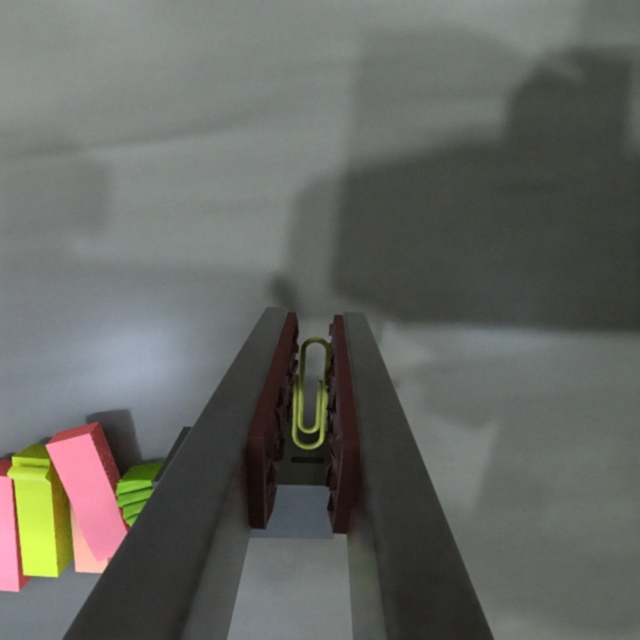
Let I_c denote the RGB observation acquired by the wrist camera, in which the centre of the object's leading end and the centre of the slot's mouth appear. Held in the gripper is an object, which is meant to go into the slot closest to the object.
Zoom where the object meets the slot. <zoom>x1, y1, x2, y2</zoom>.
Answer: <zoom>230, 320, 390, 480</zoom>
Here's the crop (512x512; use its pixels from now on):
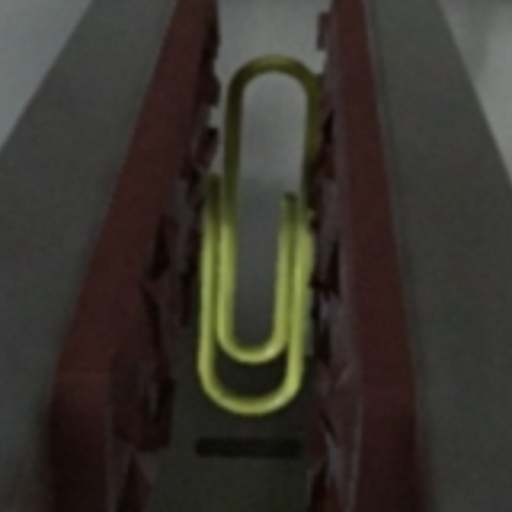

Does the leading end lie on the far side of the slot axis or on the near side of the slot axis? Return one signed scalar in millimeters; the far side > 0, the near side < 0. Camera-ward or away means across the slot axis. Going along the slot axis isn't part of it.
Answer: 1.8

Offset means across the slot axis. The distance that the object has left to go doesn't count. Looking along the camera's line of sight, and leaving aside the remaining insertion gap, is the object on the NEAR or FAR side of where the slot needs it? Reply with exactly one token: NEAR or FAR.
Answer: FAR

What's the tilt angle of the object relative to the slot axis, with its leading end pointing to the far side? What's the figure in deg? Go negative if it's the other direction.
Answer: -4

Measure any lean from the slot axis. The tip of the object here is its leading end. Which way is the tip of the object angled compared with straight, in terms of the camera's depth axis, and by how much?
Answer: Toward the camera, 4°

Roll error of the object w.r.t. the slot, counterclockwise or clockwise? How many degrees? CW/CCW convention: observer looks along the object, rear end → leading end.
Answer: Clockwise, 3°
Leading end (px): [248, 411]
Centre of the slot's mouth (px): [249, 448]
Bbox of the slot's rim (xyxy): [193, 437, 305, 459]
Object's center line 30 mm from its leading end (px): [266, 92]
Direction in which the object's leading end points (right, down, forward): [-0.06, 0.94, 0.34]
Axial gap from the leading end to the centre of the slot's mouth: 2.1 mm
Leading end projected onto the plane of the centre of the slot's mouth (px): [247, 429]
